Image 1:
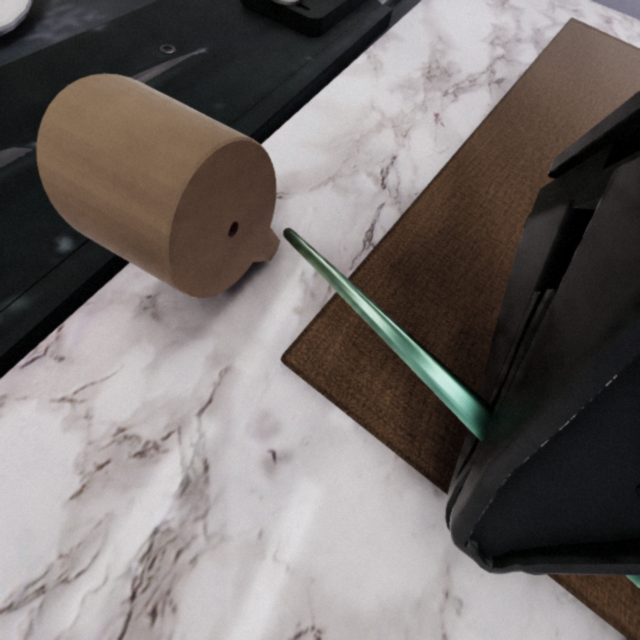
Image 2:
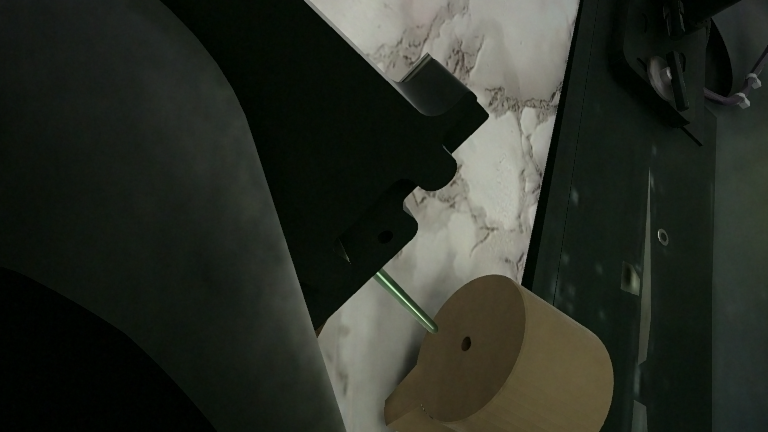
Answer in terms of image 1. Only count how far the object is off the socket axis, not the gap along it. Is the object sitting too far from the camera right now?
No
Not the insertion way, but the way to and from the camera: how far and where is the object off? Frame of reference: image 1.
3.1 mm too close to the camera
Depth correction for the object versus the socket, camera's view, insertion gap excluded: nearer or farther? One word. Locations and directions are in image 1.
farther
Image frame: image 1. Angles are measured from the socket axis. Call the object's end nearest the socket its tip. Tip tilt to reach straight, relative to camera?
6° toward the camera.
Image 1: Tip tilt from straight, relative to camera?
6° away from the camera.
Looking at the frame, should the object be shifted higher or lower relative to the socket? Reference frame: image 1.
Lower
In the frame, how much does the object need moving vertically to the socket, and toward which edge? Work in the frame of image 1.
6.6 mm, toward the bottom edge
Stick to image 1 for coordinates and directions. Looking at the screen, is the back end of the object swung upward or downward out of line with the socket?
downward
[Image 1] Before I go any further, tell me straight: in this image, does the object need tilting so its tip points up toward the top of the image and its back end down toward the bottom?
No
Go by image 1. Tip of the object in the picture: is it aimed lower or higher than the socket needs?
higher
